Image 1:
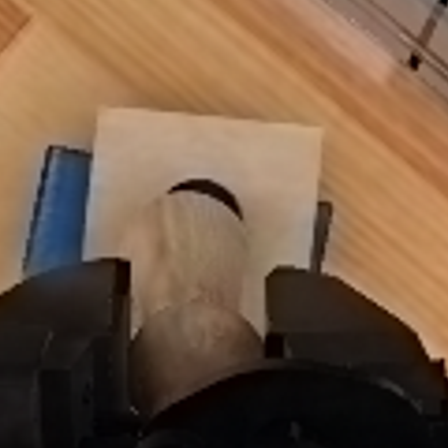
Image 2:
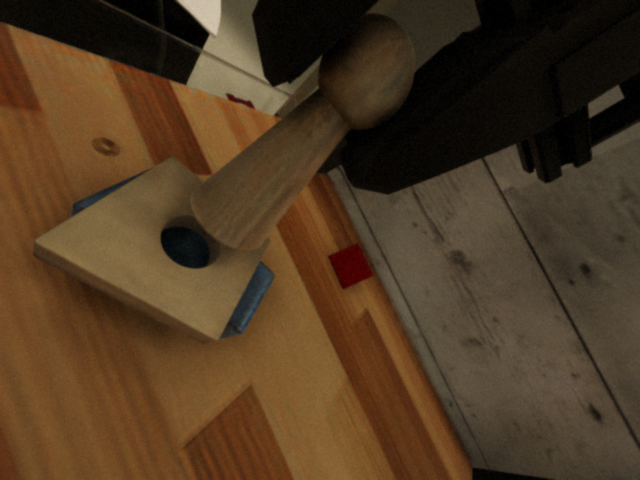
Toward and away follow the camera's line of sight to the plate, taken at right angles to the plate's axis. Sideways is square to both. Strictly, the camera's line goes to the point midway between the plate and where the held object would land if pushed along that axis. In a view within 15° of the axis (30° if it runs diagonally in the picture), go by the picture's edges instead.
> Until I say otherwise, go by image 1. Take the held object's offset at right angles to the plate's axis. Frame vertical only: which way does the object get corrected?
Toward the top
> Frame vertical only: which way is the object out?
Toward the bottom
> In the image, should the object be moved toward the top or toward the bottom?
Top
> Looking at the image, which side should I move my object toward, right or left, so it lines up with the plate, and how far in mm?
Right, 3.5 mm
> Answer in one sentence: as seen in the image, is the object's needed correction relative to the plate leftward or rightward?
Its needed correction is rightward.
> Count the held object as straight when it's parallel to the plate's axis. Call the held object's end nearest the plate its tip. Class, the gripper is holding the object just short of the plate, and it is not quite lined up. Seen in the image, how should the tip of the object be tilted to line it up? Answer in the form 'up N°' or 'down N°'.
down 15°
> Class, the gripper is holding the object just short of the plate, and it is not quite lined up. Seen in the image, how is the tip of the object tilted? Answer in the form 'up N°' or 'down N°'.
up 15°
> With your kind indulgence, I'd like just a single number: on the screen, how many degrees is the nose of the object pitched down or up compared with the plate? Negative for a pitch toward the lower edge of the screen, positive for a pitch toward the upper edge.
+15°
